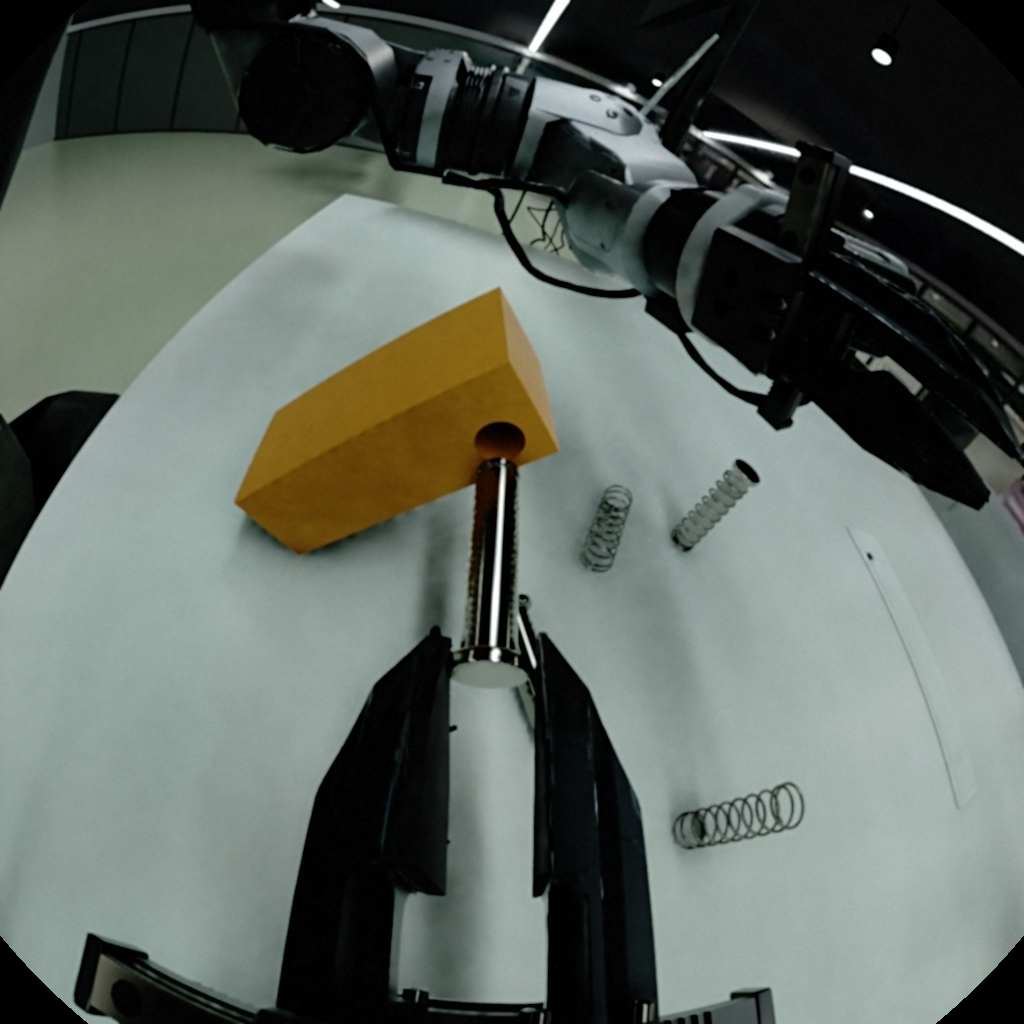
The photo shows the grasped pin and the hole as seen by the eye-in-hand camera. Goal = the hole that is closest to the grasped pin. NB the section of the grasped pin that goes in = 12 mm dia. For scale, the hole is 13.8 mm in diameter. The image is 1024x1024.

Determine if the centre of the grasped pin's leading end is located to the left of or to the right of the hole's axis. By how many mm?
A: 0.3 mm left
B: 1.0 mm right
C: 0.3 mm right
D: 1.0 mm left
D

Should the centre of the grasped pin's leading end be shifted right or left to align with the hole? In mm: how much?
1.0 mm right

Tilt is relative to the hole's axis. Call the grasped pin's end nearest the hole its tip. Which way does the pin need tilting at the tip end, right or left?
Left

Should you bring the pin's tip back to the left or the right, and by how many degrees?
The left, 5°

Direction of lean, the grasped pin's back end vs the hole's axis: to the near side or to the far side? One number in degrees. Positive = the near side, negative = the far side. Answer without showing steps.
0

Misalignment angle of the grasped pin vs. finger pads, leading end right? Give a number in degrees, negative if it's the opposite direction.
0

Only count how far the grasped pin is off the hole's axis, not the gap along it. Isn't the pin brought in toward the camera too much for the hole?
No

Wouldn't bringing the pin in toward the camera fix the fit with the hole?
Yes

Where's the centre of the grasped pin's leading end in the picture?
(498, 472)

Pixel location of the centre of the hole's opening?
(499, 442)

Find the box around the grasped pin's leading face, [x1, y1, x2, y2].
[476, 456, 519, 487]

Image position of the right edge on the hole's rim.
(525, 440)

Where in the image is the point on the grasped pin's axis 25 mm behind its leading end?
(494, 545)

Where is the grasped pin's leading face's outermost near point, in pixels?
(497, 456)

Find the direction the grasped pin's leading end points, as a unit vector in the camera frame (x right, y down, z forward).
[0.02, -0.76, 0.65]

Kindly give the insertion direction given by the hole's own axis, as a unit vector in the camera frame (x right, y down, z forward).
[-0.06, -0.75, 0.66]

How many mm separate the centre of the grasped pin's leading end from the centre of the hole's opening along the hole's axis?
2.7 mm

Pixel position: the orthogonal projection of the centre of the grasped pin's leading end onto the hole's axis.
(500, 448)

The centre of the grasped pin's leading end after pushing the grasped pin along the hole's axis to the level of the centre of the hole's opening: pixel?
(497, 465)
